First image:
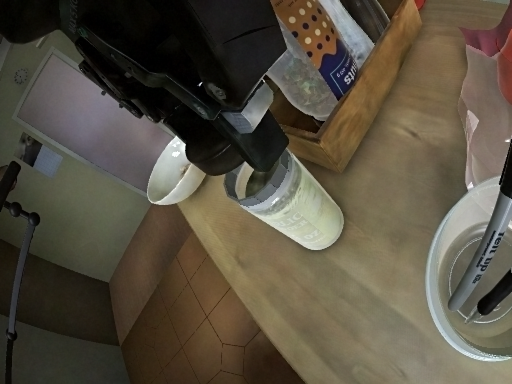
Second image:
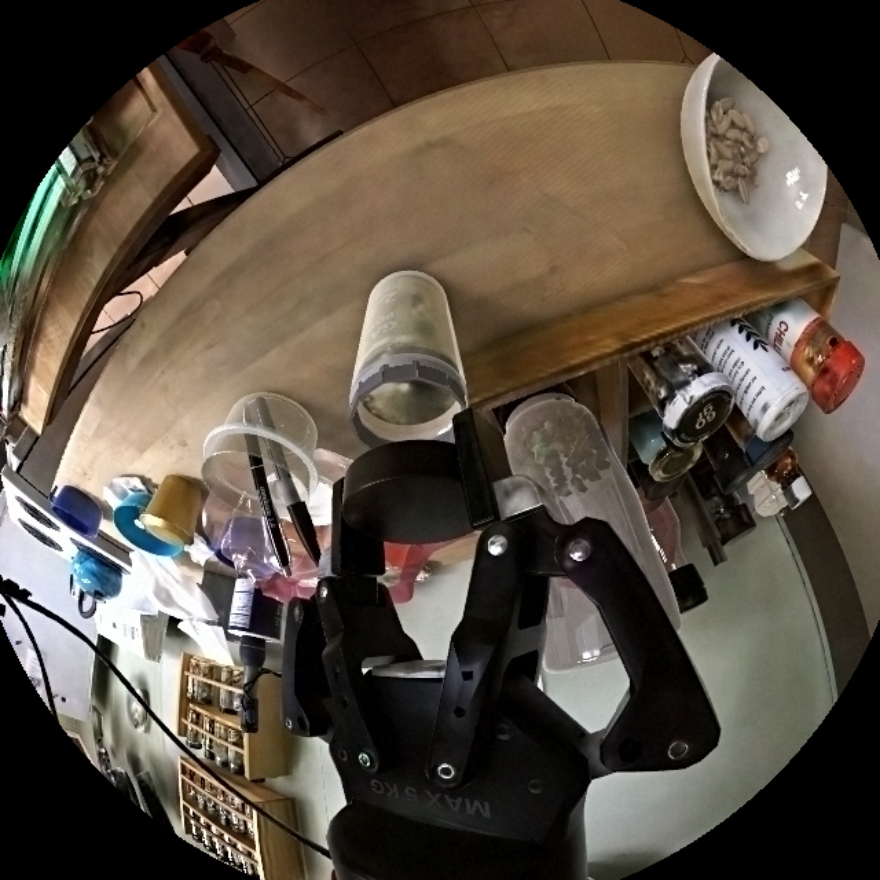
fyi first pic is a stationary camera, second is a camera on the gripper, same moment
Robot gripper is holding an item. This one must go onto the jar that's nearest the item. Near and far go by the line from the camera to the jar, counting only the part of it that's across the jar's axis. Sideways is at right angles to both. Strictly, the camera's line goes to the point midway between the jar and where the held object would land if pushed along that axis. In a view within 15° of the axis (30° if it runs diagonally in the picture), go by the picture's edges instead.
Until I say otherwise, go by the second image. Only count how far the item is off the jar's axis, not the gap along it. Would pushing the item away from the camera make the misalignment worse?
Yes
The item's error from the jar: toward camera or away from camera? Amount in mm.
Away from camera, 7.2 mm.
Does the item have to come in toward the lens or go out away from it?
in
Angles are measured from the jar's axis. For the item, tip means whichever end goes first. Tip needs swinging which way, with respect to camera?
Away from the camera.
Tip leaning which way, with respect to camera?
Toward the camera.
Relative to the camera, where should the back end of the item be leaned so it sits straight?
Toward the camera
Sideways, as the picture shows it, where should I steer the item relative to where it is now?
Further left
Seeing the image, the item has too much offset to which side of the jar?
The right
